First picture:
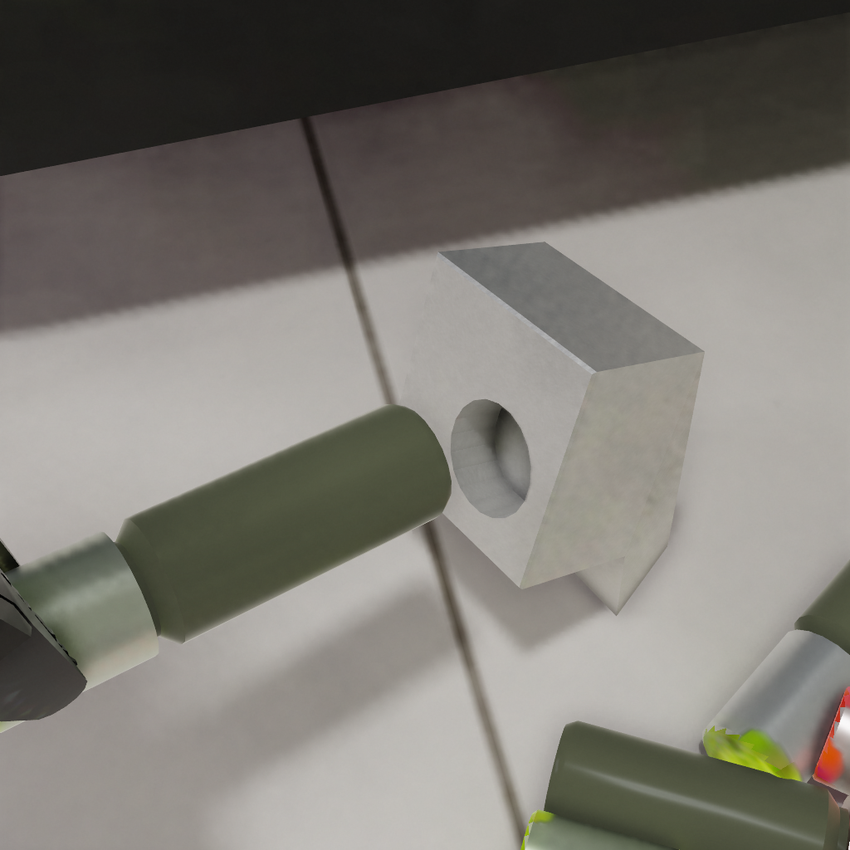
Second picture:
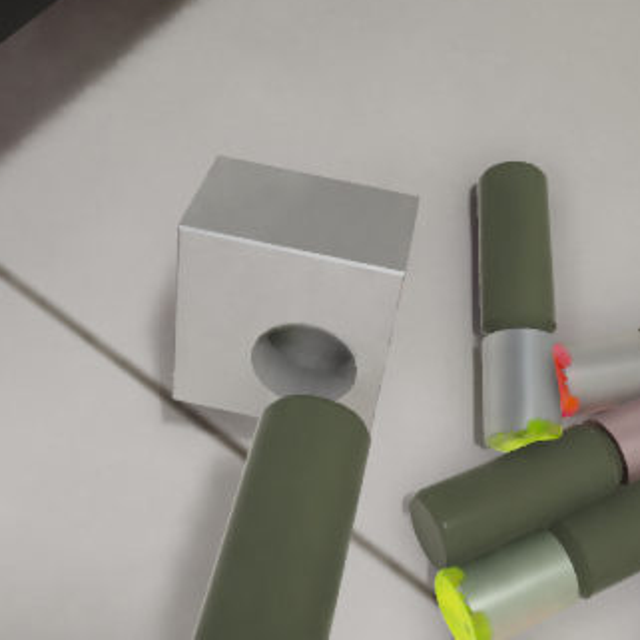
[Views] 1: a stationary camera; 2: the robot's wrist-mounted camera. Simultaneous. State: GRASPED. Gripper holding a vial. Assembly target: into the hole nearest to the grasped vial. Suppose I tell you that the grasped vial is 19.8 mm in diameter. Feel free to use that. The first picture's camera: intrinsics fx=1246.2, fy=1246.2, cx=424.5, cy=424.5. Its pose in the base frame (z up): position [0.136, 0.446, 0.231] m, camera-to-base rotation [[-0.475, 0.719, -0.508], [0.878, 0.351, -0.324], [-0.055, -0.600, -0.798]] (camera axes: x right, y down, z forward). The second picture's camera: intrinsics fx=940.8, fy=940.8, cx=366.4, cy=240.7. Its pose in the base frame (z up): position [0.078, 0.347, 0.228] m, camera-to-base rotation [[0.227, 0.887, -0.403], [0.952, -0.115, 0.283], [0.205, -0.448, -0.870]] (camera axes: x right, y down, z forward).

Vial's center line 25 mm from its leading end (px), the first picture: (284, 520)
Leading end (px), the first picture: (419, 456)
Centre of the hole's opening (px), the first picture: (489, 459)
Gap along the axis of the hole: 23.1 mm
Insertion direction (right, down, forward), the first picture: [0.78, -0.16, 0.60]
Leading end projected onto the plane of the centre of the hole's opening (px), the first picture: (525, 433)
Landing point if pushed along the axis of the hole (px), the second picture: (340, 336)
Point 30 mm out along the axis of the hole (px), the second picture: (269, 479)
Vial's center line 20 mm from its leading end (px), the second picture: (289, 530)
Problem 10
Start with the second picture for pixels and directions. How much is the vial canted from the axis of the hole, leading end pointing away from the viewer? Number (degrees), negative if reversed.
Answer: -16
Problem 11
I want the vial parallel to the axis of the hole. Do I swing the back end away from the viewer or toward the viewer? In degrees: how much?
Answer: Toward, 16 deg
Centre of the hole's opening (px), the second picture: (303, 365)
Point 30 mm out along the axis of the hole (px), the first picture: (352, 490)
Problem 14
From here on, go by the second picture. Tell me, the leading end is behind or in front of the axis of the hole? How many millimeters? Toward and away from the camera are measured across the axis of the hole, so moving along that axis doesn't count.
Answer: In front, 10.0 mm
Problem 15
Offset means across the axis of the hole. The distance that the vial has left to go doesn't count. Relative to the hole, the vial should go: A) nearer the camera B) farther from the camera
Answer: B
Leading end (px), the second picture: (317, 421)
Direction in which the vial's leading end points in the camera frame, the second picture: [0.19, -0.76, 0.63]
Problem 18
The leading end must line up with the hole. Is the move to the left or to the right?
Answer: Left
